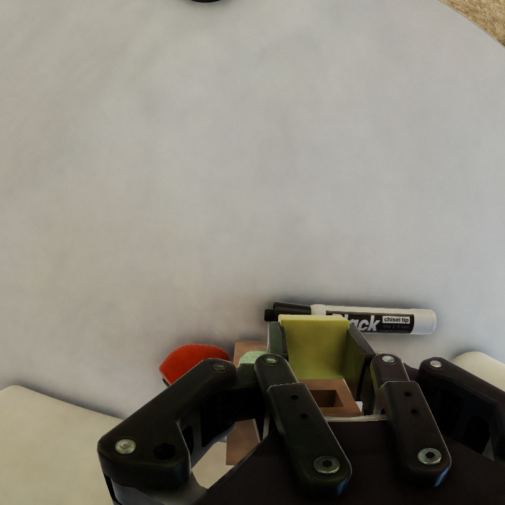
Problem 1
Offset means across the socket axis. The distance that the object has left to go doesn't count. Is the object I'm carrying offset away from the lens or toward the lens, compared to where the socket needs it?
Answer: It's offset away from the lens.

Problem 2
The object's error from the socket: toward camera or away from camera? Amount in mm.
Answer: Away from camera, 6 mm.

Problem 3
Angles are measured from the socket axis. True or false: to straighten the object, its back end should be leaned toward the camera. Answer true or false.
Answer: true

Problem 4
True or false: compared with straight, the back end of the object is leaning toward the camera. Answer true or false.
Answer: false

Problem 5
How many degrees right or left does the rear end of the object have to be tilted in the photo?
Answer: 2.4° right.
